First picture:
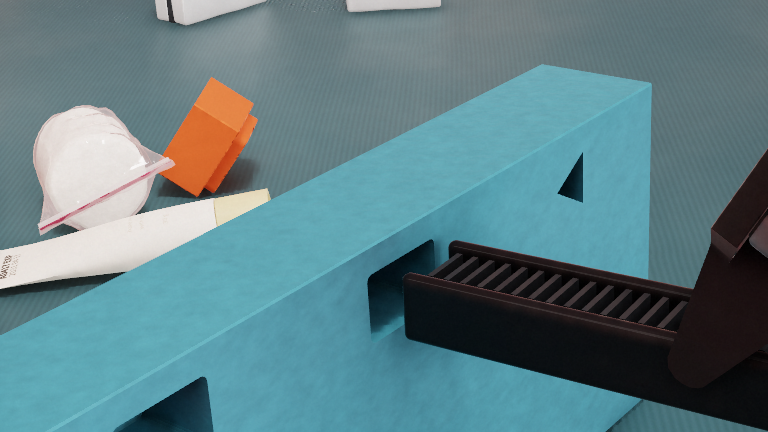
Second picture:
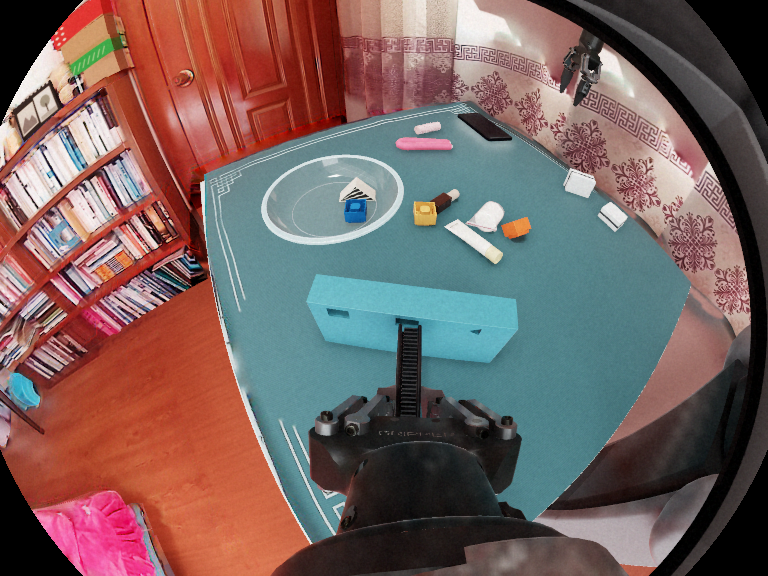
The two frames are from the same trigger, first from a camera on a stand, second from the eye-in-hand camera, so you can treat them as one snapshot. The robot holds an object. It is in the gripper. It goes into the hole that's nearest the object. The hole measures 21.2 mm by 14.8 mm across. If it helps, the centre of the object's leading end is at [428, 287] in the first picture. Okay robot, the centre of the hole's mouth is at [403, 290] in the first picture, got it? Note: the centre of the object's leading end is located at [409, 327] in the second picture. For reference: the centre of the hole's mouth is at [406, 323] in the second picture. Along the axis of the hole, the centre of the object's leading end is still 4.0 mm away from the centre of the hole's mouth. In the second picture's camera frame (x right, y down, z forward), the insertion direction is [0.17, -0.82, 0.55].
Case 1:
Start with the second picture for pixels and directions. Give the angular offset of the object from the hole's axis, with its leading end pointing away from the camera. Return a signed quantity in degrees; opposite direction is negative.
0
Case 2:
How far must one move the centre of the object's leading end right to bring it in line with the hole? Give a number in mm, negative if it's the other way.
-3.0
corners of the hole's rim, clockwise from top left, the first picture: [366, 277], [433, 237], [436, 302], [371, 345]
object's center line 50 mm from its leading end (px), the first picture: [668, 343]
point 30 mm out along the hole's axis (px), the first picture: [531, 329]
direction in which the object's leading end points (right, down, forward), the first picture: [-0.84, -0.17, 0.52]
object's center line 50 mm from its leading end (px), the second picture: [408, 381]
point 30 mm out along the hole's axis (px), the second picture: [402, 354]
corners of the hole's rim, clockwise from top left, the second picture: [395, 317], [419, 320], [417, 328], [395, 325]
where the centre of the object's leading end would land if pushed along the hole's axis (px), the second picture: [410, 323]
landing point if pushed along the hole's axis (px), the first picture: [412, 283]
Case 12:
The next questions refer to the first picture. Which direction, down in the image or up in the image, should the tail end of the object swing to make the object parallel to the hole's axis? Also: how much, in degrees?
down, 3 deg
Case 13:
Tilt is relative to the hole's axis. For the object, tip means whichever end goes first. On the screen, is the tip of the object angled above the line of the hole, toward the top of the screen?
No
